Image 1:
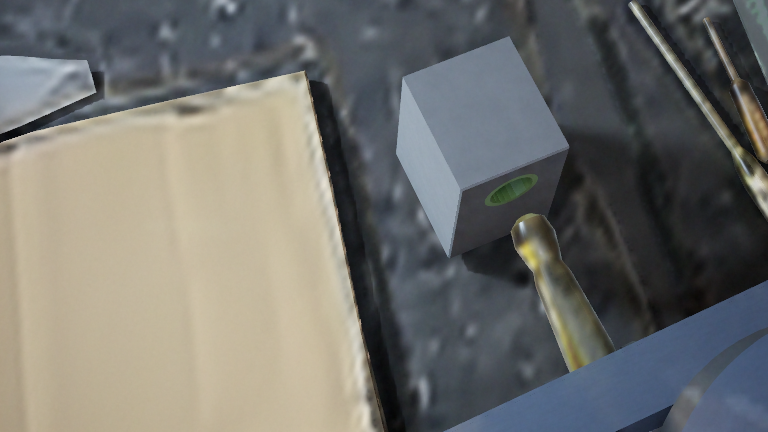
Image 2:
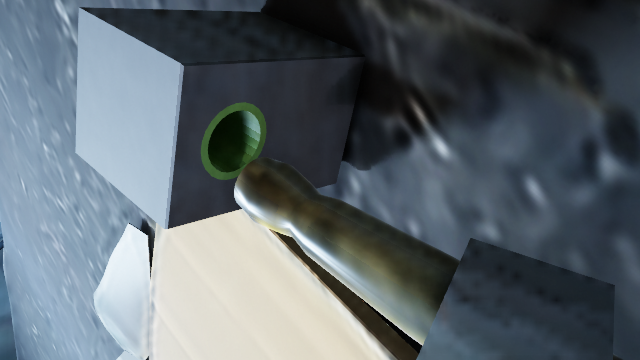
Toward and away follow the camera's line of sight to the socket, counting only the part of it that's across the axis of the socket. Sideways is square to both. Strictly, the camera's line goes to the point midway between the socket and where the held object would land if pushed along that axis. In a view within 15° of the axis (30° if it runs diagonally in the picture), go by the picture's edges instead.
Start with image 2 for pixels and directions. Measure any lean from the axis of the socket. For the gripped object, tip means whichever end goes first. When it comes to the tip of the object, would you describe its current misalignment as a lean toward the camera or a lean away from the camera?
Toward
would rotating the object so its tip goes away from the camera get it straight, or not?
yes
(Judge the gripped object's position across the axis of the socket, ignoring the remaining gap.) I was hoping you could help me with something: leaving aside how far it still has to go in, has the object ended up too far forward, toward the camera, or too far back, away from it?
forward
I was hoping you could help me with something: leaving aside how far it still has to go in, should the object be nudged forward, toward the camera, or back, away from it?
back
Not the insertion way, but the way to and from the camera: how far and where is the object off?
3 mm too close to the camera
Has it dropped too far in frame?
Yes
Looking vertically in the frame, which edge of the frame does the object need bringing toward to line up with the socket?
The top edge
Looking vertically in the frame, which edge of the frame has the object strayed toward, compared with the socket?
The bottom edge
